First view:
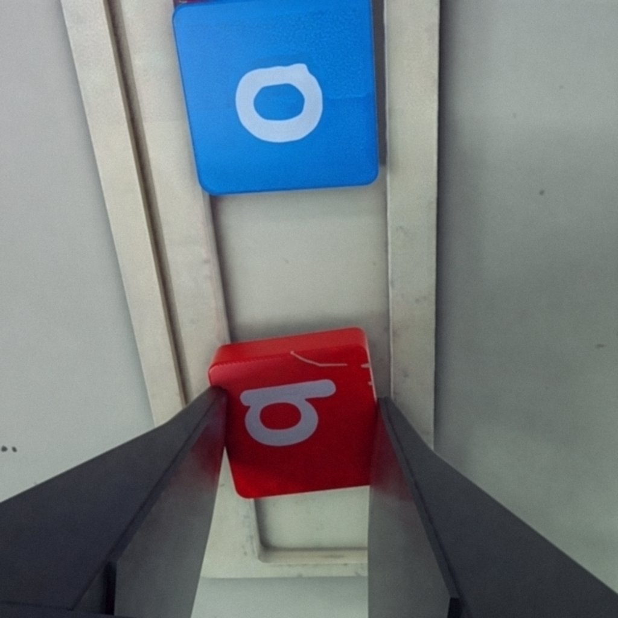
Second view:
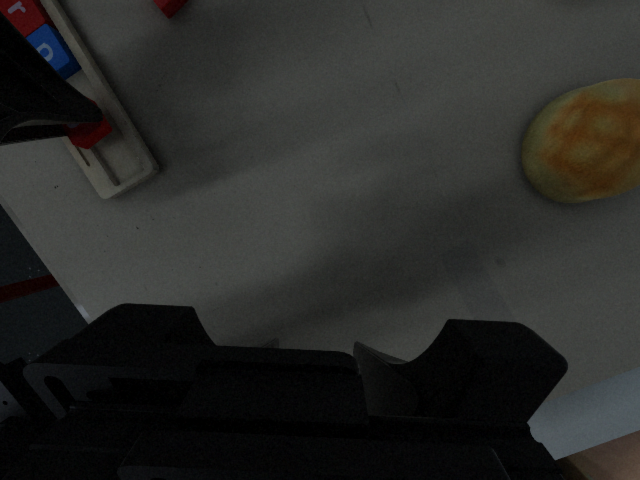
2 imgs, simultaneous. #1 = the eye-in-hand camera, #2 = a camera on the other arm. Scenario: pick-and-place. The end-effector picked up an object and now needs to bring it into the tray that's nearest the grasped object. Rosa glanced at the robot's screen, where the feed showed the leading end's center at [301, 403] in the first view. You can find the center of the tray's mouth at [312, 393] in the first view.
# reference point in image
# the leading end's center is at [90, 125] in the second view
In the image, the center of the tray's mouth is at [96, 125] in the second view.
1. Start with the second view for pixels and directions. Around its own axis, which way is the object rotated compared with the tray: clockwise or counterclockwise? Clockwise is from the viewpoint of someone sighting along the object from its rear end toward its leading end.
Counterclockwise

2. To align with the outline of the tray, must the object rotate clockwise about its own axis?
Yes

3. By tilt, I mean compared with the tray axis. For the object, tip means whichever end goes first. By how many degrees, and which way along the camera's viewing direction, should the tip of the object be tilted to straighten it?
5° away from the camera

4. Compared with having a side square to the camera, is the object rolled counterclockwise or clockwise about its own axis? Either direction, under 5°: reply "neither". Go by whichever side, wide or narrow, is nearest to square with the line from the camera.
Clockwise

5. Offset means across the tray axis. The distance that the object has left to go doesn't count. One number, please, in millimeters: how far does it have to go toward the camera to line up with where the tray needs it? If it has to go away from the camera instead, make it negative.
+1 mm

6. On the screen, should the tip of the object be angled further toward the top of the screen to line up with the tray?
Yes

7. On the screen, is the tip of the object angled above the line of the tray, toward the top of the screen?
No

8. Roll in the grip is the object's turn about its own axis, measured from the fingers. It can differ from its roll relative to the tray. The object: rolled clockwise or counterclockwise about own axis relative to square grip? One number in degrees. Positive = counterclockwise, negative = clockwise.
15
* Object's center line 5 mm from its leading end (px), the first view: [300, 415]
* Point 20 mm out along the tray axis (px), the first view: [307, 456]
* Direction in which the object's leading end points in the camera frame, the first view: [0.04, -0.37, 0.93]
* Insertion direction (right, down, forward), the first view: [0.05, -0.49, 0.87]
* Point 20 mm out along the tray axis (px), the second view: [69, 116]
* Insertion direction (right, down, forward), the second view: [0.02, -0.16, 0.99]
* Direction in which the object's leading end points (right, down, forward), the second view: [0.07, -0.03, 1.00]
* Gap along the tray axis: 3 mm
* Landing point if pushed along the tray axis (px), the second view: [94, 127]
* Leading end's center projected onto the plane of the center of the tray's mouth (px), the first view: [302, 394]

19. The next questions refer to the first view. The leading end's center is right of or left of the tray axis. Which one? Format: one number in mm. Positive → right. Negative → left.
-2

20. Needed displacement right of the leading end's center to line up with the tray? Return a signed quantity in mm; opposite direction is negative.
2
